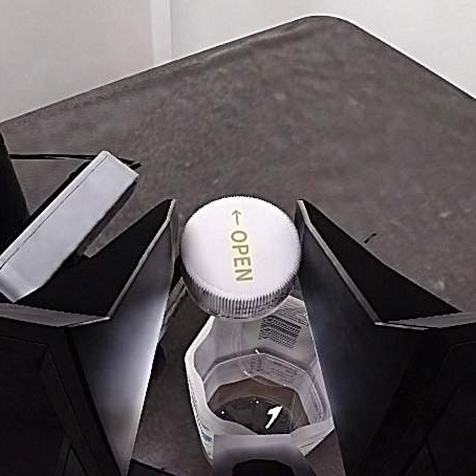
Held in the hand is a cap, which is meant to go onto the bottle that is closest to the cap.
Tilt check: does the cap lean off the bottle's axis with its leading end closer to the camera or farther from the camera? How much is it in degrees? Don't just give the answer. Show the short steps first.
If it were straight, the cap would be seen about 31° from end-on
It's seen about 26° from end-on
Its top leans 31 - 26 = 5° closer to the camera, so its leading end points farther from the camera
Final answer: Farther, 5 degrees

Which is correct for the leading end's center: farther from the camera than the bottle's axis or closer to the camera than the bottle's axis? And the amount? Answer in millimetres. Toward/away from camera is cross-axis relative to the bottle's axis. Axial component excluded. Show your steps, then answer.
Leading end at (238, 271), bottle at (285, 323)
Gap along the axis ≈ 17.3 mm
Pushed straight on, it lands at (237, 300)
Its miss has a component of 16.7 px farther from the camera
Scale that way ≈ 2.97 px/mm
Offset = 16.7 / 2.97 = 5.6 mm
Final answer: Farther, 5.6 mm

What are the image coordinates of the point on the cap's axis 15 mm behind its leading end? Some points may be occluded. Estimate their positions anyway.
(241, 244)

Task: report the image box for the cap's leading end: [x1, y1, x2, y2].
[182, 224, 294, 322]

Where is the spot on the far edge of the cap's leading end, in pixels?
(247, 225)

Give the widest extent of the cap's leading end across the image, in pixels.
112 px

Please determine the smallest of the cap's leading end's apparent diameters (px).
97 px

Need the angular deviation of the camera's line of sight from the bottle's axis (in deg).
25 degrees

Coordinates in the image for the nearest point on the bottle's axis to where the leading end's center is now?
(292, 296)
